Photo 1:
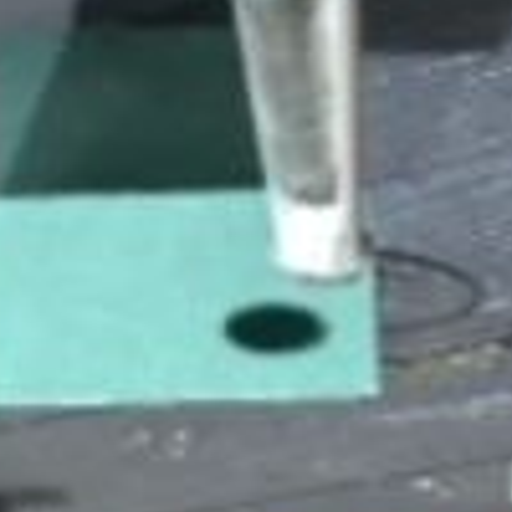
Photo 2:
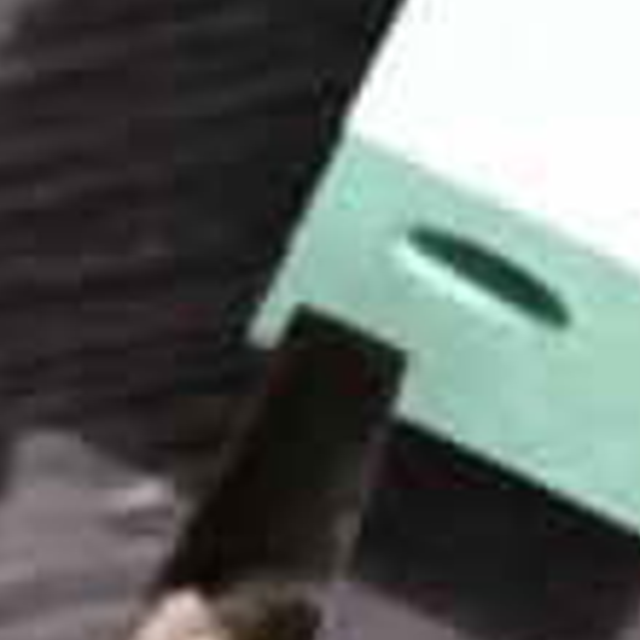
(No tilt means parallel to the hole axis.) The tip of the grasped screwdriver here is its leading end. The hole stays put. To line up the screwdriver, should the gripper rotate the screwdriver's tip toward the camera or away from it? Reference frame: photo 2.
Rotate the tip 6° away from the camera.
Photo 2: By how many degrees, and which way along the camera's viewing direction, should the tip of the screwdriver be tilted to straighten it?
6° away from the camera
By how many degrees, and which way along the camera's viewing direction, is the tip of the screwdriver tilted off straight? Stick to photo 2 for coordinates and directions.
6° toward the camera
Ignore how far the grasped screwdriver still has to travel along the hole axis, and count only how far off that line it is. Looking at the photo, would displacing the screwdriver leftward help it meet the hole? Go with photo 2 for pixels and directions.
No
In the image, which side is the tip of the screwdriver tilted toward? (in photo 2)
Left
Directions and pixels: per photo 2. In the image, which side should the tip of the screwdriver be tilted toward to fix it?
Right
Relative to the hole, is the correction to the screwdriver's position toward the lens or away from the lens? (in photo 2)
Toward the lens
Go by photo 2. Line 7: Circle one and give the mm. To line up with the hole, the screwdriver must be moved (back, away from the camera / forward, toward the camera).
Forward, toward the camera, 4.0 mm
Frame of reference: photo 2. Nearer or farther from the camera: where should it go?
nearer
